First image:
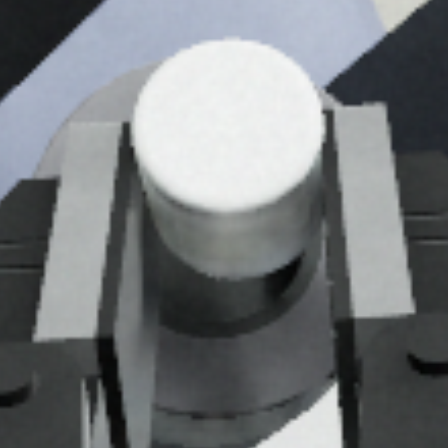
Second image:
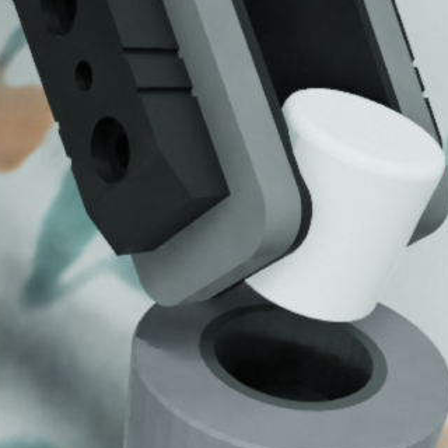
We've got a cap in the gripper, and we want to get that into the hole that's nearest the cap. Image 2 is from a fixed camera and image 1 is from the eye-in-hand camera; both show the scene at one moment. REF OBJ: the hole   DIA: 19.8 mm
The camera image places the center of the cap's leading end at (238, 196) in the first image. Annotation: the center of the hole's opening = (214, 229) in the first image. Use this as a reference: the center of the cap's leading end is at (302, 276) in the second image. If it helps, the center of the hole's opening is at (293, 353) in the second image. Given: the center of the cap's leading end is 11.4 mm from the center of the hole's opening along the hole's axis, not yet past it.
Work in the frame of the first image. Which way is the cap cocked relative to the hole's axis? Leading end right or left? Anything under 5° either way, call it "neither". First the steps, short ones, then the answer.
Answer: Leading end at (238, 196)
10 mm back along its center line: (232, 156)
If it were straight, that would be at (247, 169)
The difference has a component of 14.9 px left
At about 10.38 px/mm, that's 14.9 / 10.38 = 1.4 mm
Its rear end leans asin(1.4 / 10) = 8° that way, so its leading end points right
Answer: right
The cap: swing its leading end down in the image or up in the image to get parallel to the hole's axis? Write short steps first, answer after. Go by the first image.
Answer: Leading end at (238, 196)
10 mm back along its center line: (232, 156)
If it were straight, that would be at (247, 169)
The difference has a component of 12.9 px up in the image
At about 9.99 px/mm, that's 12.9 / 9.99 = 1.3 mm
Its rear end leans asin(1.3 / 10) = 7° that way, so its leading end points down in the image
Answer: up
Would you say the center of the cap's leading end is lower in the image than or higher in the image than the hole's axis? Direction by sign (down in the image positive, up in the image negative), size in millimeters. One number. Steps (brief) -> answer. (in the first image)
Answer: Leading end at (238, 196), hole at (214, 229)
Gap along the axis ≈ 11.4 mm
Pushed straight in, it lands at (230, 224)
Its miss has a component of 5.3 px up in the image
Scale that way ≈ 9.2 px/mm
Offset = 5.3 / 9.2 = 0.6 mm
Answer: -0.6
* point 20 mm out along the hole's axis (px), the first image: (228, 179)
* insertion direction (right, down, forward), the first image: [-0.14, 0.31, 0.94]
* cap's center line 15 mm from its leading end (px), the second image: (355, 155)
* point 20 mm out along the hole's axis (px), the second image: (325, 201)
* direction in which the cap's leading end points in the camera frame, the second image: [-0.29, 0.71, 0.64]
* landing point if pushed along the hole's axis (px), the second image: (285, 359)
